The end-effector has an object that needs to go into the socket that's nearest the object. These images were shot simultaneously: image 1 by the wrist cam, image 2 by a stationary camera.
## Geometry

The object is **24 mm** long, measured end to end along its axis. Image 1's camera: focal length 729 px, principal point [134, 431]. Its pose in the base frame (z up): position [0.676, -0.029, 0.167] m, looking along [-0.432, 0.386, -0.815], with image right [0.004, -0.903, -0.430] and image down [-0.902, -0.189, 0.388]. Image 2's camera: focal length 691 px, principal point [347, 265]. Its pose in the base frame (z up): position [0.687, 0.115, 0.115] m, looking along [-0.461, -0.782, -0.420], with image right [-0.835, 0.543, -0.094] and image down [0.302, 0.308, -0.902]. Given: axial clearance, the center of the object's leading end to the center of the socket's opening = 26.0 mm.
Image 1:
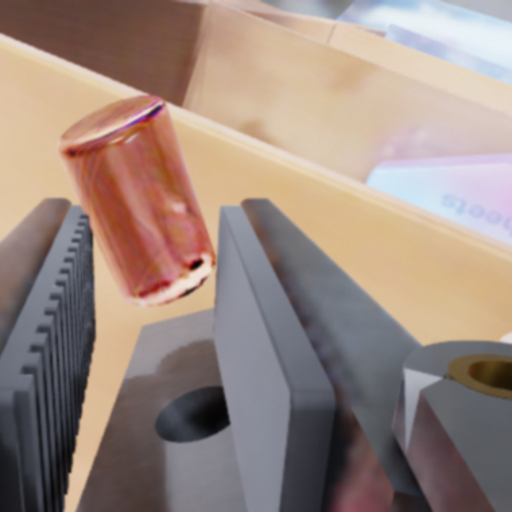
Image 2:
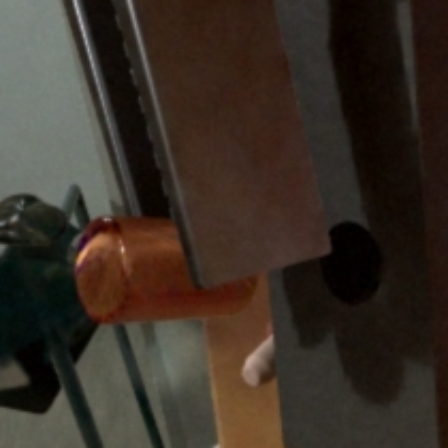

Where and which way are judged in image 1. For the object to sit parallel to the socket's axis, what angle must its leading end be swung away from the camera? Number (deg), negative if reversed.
-8

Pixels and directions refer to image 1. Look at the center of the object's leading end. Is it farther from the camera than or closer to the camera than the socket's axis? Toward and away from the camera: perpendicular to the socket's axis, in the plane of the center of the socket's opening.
closer
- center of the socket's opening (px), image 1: [198, 413]
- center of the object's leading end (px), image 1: [168, 278]
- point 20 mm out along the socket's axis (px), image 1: [160, 312]
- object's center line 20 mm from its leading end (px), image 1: [120, 152]
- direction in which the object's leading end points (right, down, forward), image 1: [0.35, 0.71, 0.61]
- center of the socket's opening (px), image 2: [350, 263]
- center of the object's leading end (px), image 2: [232, 269]
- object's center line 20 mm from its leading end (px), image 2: [126, 270]
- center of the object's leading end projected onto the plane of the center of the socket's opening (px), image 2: [334, 250]
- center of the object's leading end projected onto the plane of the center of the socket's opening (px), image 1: [218, 417]
